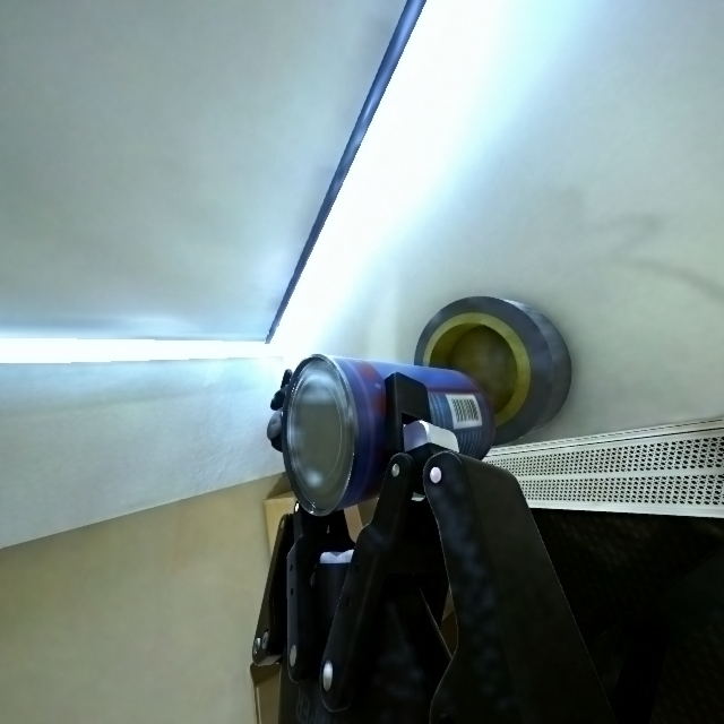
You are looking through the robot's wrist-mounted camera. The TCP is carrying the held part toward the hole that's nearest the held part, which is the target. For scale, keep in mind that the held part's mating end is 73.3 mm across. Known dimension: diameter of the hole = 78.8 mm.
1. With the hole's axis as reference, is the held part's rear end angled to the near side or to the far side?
Near side
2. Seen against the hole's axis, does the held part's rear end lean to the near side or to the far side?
Near side
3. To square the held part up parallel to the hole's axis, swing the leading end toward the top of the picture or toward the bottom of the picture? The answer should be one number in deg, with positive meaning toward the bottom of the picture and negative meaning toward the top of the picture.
-6
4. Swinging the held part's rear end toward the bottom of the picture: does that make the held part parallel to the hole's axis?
Yes
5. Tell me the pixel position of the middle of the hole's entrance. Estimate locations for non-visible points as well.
(466,371)
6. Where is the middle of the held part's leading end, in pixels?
(446,417)
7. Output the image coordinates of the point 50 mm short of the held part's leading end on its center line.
(400,421)
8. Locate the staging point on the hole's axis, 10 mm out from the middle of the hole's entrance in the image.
(458,371)
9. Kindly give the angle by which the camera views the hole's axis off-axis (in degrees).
34 degrees
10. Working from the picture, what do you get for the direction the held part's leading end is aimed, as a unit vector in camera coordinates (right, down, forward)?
[0.79, 0.09, 0.61]
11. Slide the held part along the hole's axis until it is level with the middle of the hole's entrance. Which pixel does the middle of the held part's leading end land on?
(468,412)
